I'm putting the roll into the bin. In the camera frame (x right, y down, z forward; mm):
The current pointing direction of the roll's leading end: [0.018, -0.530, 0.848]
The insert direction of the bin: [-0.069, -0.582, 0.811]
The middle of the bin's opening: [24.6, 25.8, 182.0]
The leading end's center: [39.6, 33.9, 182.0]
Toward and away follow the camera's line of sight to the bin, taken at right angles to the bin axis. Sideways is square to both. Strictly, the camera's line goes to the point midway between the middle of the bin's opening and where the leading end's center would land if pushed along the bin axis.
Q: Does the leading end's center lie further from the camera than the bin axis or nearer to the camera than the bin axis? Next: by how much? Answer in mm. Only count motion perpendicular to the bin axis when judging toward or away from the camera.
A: further, 10.6 mm
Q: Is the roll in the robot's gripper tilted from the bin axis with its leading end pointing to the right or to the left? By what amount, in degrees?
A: right, 4°
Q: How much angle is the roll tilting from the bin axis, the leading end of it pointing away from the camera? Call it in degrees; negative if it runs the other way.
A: 5
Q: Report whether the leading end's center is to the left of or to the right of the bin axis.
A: right
